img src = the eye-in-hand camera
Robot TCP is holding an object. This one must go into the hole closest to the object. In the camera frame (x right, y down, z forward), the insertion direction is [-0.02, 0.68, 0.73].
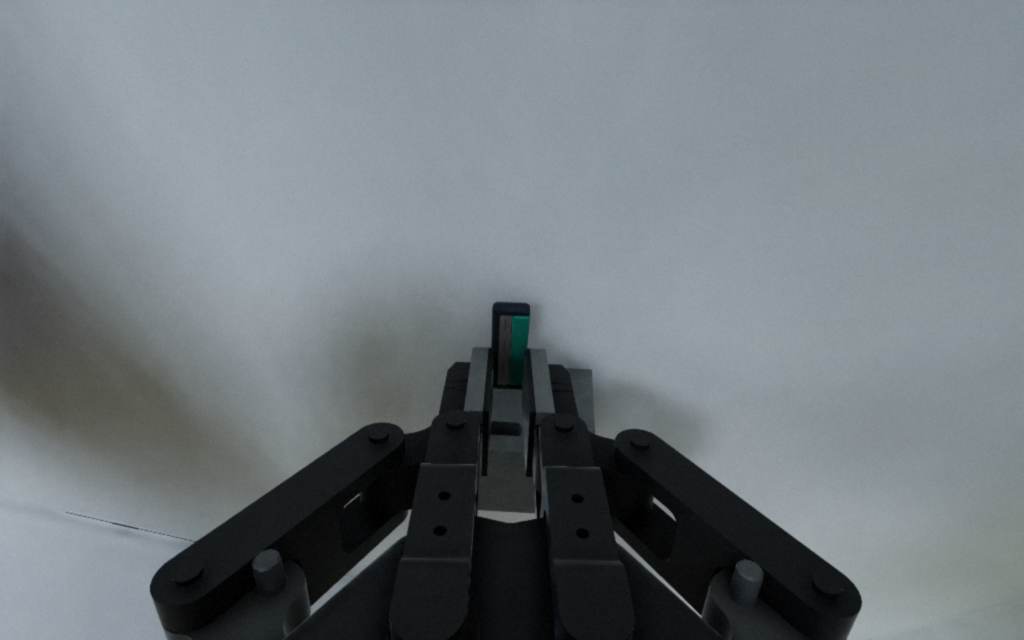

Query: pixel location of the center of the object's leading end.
[507, 383]

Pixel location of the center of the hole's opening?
[504, 428]

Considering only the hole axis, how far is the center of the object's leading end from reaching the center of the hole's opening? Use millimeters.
21 mm

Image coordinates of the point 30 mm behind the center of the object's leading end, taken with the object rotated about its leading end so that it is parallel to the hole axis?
[508, 324]

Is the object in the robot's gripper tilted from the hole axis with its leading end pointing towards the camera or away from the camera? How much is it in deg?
away, 1°

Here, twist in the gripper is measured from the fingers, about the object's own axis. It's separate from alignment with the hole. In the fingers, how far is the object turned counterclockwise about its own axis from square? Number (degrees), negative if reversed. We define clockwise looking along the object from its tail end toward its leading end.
-1

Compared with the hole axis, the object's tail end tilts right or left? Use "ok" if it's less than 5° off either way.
ok

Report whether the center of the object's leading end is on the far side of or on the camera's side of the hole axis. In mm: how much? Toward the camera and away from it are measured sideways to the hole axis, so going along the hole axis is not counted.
far side, 4 mm

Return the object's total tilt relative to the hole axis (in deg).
1°
